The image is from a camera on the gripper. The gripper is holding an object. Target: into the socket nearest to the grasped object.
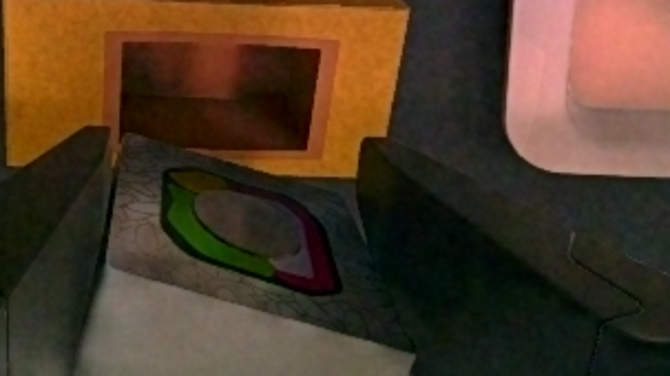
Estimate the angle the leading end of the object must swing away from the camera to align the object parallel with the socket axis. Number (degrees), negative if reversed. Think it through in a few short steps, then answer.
If it were straight, the object would be seen about 39° from end-on
It's seen about 30° from end-on
Its back end leans 39 - 30 = 9° toward the camera, so its leading end points away from the camera
Final answer: -9
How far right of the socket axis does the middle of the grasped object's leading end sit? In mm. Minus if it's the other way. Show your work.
Leading end at [214, 219], socket at [217, 98]
Gap along the axis ≈ 33.6 mm
Pushed straight in, it lands at [198, 114]
Its miss has a component of 21.9 px left
Scale that way ≈ 4.73 px/mm
Offset = 21.9 / 4.73 = 4.6 mm
Final answer: -4.6
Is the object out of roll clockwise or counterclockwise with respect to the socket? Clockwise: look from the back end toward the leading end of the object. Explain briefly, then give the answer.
Across its leading end, its midline runs from [106, 188] to [321, 250]
Matched to the socket, that would run from [102, 212] to [326, 226]
So it's rolled about 14° clockwise
Final answer: Clockwise
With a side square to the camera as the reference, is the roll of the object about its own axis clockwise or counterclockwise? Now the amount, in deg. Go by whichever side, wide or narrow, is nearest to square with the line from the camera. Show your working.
Across its leading end, its midline runs from [106, 188] to [321, 250]
Square to the camera, that would run from [103, 230] to [327, 207]
So it's rolled about 24° clockwise
Final answer: Clockwise, 24°
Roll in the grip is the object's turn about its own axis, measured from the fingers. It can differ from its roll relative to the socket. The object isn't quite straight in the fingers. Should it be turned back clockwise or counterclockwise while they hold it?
It should be turned back counterclockwise, 15 degrees.
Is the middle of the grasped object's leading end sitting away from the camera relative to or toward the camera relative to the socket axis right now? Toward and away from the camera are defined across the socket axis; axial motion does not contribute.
Away
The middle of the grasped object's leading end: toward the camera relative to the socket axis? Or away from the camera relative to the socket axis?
Away
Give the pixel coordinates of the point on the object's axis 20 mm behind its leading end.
[223, 294]
